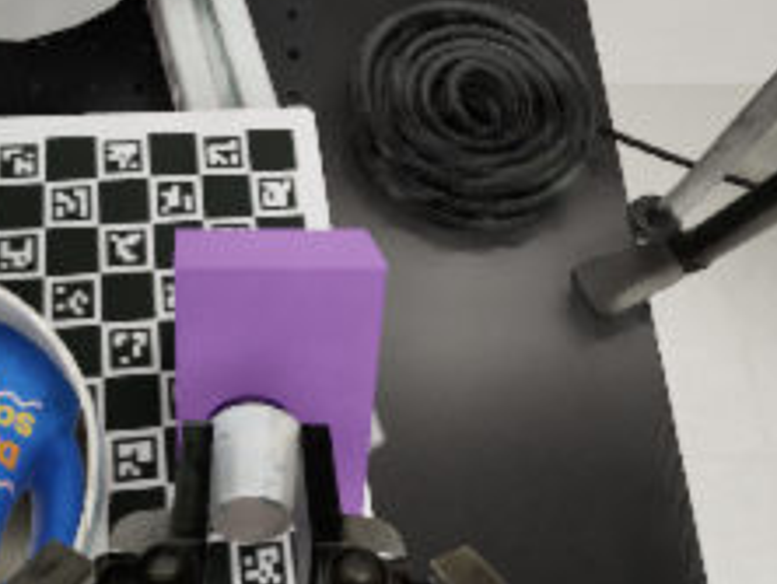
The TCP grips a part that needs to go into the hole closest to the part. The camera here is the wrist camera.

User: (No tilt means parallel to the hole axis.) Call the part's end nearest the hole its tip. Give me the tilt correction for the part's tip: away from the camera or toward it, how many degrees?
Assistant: Away from the camera, 15°

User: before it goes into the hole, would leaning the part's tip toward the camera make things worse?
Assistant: yes

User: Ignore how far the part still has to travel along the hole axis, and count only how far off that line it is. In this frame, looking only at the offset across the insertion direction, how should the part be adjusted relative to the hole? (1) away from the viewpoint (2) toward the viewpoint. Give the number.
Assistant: 1

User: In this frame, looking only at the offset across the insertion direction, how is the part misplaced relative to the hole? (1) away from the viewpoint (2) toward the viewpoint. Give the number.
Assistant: 2

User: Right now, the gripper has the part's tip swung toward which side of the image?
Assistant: Right

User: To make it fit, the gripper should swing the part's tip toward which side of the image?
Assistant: Left

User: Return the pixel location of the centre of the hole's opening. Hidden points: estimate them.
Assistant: (249, 437)

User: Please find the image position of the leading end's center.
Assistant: (252, 436)

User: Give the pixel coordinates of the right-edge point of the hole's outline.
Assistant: (297, 430)

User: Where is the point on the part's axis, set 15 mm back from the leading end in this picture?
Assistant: (252, 487)

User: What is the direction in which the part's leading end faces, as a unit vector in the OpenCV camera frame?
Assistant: [-0.02, -0.63, 0.78]

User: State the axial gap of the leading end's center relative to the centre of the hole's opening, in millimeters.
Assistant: 21

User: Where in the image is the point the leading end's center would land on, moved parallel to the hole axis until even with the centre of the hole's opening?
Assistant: (247, 390)

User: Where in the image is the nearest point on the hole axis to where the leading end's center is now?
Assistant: (254, 486)
